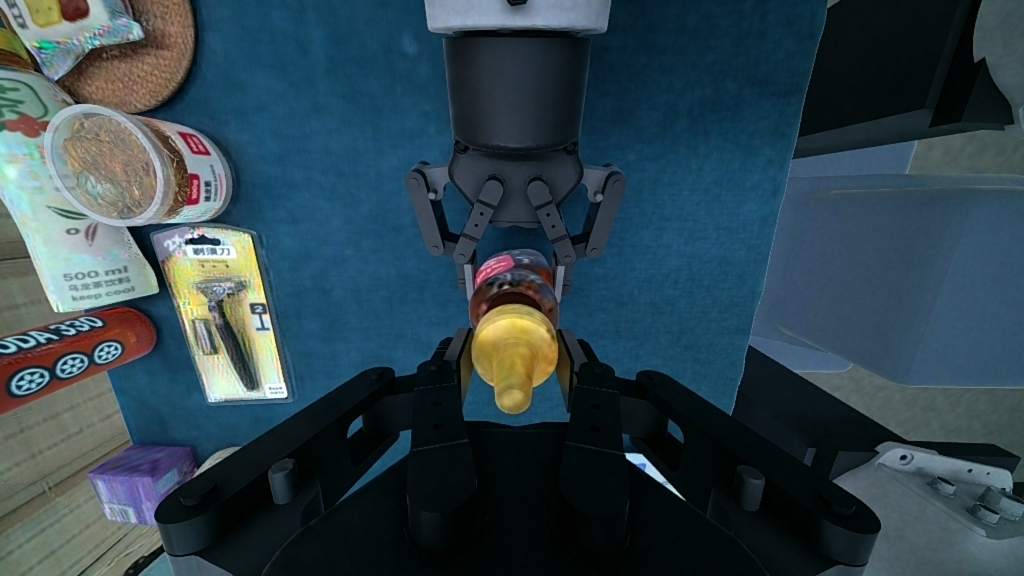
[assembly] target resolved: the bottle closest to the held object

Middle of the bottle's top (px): (513, 326)
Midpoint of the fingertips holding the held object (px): (514, 351)
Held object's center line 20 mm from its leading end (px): (514, 361)
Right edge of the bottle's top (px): (546, 326)
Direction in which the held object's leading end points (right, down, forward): [0.02, -0.31, 0.95]
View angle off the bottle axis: 22°
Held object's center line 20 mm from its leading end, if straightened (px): (514, 360)
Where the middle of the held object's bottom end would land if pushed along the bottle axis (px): (514, 326)
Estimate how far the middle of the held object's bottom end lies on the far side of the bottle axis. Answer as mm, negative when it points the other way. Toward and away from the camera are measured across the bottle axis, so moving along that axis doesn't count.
0.1
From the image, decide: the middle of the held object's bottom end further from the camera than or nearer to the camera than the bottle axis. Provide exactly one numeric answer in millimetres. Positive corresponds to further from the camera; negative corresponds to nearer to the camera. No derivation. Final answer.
0.1
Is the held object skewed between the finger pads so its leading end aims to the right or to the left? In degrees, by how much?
1° right
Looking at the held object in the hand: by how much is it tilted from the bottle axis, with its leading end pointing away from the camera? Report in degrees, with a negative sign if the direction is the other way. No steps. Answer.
-3
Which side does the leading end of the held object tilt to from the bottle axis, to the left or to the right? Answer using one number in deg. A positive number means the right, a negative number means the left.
0
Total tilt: 3°
